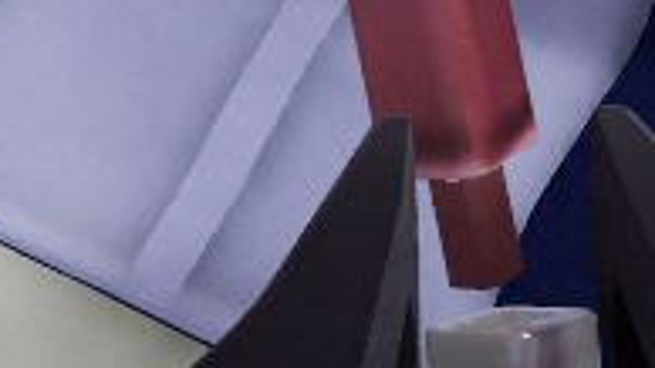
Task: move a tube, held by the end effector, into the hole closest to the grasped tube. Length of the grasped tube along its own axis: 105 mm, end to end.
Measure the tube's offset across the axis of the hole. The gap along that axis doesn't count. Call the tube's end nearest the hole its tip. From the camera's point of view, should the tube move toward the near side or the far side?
Toward the near side.
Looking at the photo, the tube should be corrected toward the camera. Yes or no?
Yes
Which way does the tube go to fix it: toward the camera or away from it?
Toward the camera, 7.9 mm.
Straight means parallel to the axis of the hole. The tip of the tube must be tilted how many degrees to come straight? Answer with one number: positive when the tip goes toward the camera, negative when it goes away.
+14°
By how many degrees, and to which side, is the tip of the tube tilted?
7° to the right
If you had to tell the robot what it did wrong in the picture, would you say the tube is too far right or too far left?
I'd say it's too far left.
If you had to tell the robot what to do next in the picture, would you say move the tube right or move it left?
I'd say move it right.
